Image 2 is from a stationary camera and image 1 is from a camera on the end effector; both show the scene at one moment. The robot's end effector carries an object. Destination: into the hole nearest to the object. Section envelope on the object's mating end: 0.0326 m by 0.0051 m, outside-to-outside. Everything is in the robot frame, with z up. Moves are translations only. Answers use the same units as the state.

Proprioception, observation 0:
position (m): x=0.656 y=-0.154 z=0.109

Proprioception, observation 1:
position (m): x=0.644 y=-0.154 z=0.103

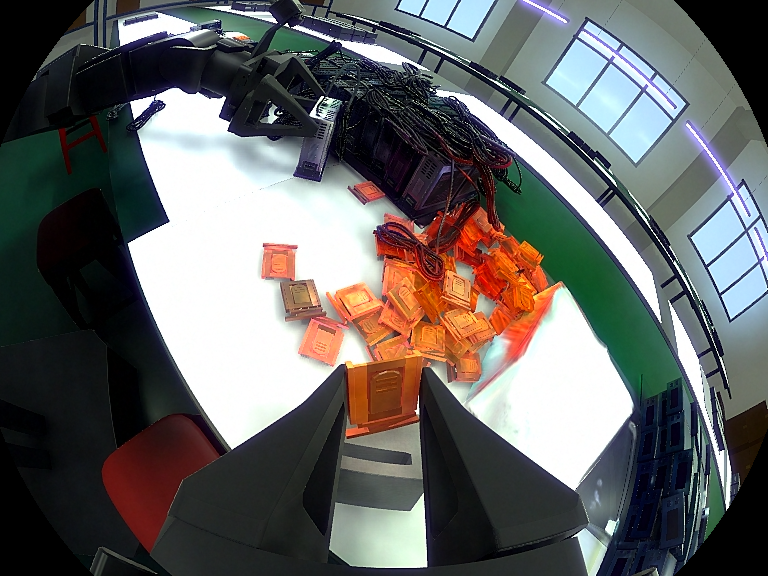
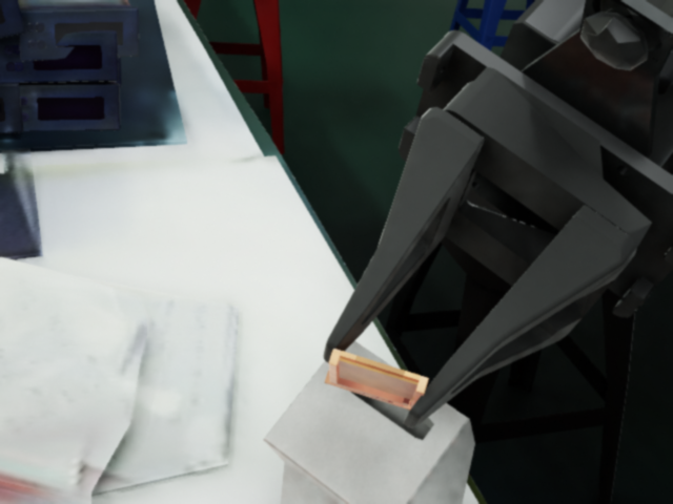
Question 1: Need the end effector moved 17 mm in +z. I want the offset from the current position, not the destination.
x=0.000 y=0.000 z=0.017
